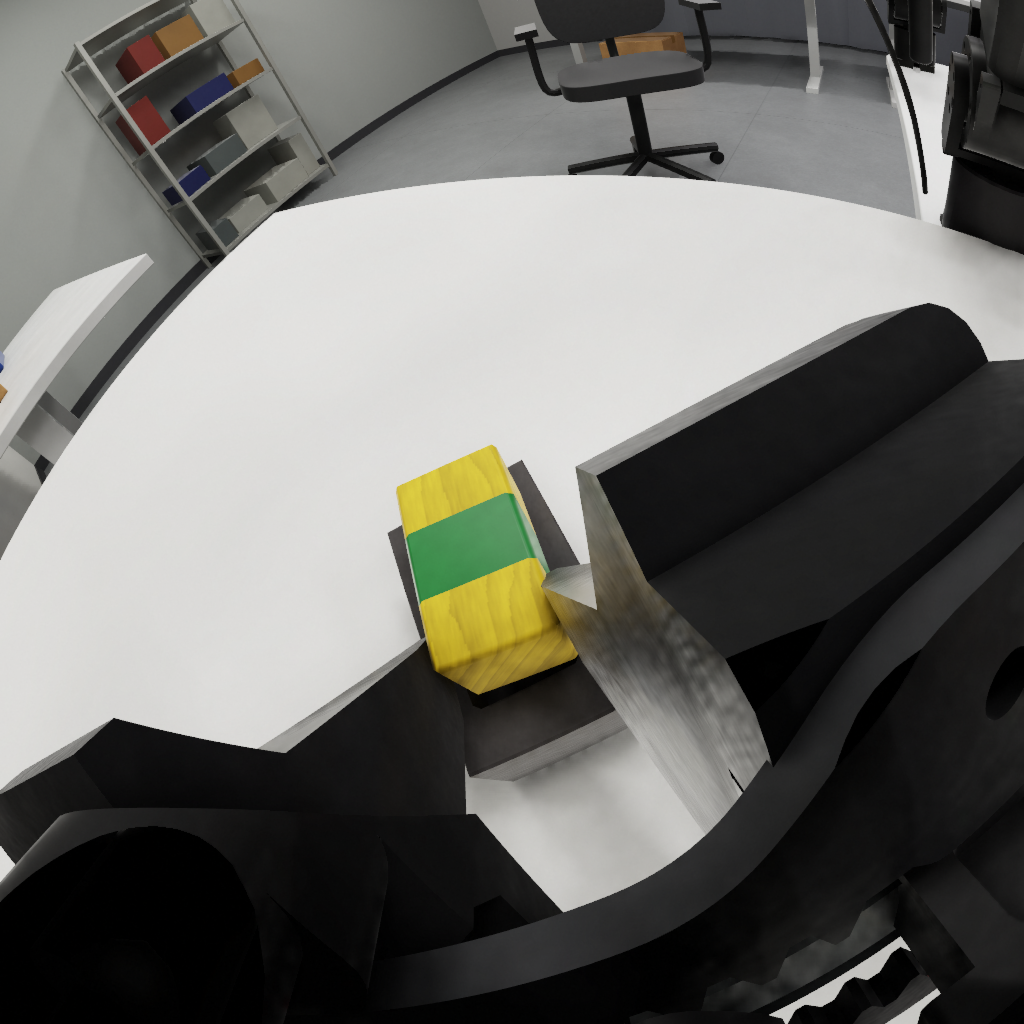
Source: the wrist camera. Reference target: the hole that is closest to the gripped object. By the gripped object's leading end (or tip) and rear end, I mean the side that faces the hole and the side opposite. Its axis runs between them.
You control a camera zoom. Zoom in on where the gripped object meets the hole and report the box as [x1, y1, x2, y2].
[330, 350, 770, 790]
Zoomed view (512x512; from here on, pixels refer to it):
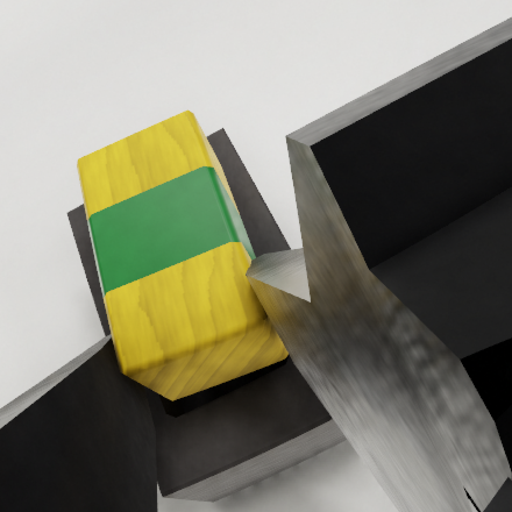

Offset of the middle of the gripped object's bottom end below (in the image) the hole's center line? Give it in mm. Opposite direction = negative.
-2

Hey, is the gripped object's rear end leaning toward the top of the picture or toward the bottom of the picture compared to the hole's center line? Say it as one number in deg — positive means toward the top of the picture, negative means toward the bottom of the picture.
0

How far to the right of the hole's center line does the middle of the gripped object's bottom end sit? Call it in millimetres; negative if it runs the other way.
3

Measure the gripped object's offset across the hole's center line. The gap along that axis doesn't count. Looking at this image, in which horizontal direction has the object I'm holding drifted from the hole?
To the right.

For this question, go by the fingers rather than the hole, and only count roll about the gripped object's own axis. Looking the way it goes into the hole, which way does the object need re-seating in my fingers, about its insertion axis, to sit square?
Counterclockwise

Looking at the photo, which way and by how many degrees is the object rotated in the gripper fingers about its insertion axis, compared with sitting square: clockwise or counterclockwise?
clockwise, 6°

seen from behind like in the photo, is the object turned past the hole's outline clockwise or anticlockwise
clockwise

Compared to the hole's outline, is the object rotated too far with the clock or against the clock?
with

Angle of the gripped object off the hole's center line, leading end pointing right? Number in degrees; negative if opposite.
-1

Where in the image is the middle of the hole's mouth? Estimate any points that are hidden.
[185, 289]

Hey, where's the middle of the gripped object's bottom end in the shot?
[196, 276]

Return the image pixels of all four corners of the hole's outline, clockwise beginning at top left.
[99, 229], [201, 174], [293, 360], [168, 421]

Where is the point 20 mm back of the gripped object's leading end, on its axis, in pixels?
[160, 232]

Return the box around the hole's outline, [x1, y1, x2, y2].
[99, 174, 293, 421]

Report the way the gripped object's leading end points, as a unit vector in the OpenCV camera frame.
[0.29, 0.50, 0.82]

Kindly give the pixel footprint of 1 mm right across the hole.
4.7

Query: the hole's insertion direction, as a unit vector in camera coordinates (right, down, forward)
[0.30, 0.49, 0.82]

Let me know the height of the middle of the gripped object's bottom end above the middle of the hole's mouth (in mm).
1 mm

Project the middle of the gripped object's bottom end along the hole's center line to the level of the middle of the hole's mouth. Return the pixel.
[198, 278]

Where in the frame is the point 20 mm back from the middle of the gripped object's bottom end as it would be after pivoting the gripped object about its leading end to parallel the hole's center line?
[159, 233]
